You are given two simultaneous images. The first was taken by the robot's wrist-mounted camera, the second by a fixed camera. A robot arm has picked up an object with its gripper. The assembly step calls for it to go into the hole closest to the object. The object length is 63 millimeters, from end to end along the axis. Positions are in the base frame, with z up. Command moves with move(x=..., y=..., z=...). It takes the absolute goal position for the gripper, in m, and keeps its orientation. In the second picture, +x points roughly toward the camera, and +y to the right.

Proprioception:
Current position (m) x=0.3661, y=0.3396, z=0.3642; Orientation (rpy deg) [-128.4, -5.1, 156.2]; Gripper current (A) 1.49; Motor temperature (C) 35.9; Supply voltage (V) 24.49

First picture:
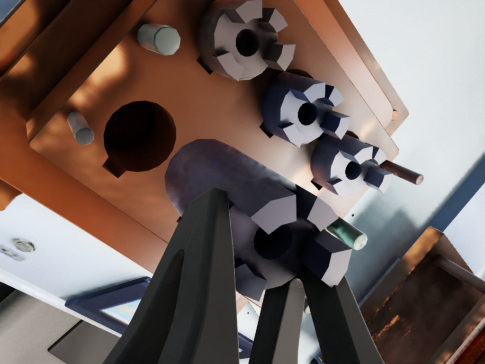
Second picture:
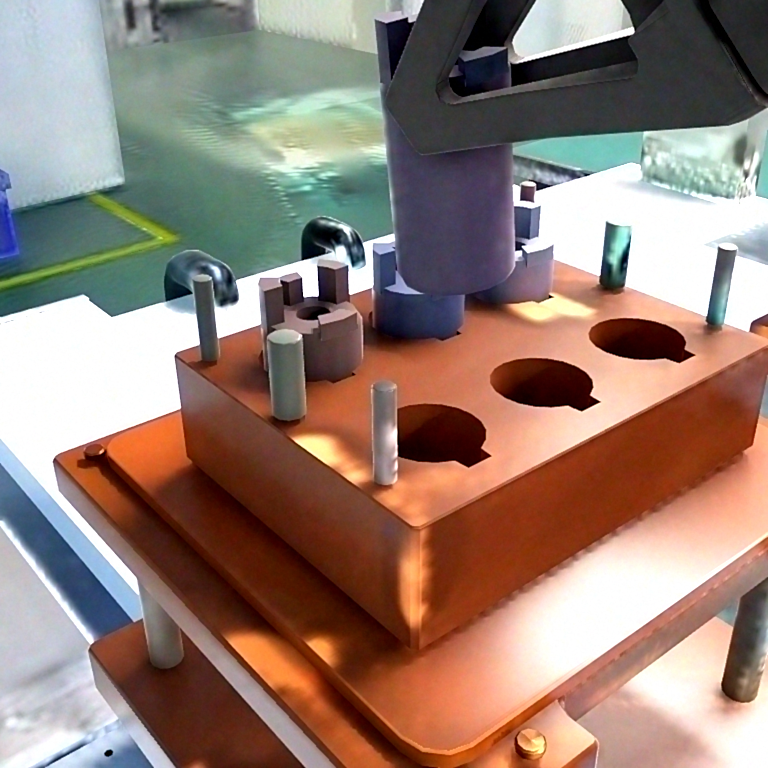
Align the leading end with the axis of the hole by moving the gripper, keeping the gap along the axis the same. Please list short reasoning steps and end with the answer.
Now at x=0.3661, y=0.3396, z=0.3642
Move by x=0.0133, y=-0.0034, z=0.0000
x: 0.3661 + 0.0133 = 0.3794
y: 0.3396 - 0.0034 = 0.3362
z: 0.3642 + 0.0000 = 0.3642
Answer: move(x=0.3794, y=0.3362, z=0.3642)
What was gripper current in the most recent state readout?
1.49 A
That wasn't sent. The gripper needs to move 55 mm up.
move(x=0.3661, y=0.3396, z=0.4192)
